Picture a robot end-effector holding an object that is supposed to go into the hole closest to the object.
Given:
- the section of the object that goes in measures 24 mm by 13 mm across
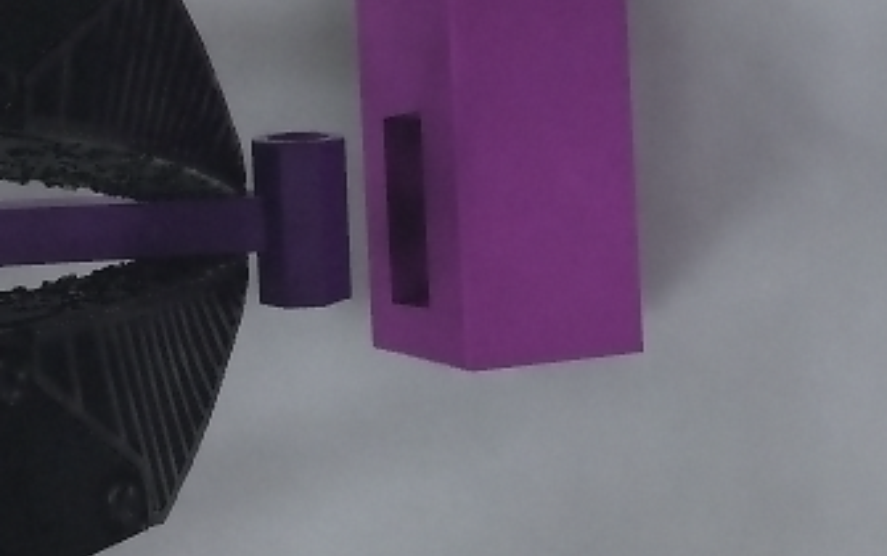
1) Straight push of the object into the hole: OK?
No. Swing the object's rear end 14 degrees toward the viewer, pivoting on its leading end. Twist it 10 degrees anticlockwise, as seen from its rear end. Then guide it straight in.
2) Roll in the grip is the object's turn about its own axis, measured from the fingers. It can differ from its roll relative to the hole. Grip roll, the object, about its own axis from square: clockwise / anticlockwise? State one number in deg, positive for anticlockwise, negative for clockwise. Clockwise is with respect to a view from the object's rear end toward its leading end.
-11
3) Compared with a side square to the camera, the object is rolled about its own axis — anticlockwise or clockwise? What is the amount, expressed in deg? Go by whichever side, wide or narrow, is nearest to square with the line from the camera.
Clockwise, 10 degrees
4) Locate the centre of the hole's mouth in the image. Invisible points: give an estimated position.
(405, 210)
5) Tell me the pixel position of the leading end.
(347, 215)
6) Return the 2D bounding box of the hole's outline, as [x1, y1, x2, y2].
[382, 110, 429, 308]
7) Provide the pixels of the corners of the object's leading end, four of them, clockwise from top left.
(343, 131), (345, 139), (352, 301), (349, 288)
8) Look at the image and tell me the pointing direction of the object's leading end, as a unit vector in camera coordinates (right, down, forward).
[0.96, -0.04, 0.26]
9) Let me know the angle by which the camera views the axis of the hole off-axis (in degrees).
72 degrees
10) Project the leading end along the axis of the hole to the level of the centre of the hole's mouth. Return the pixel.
(403, 212)
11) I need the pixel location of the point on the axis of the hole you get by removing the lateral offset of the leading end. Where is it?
(349, 213)
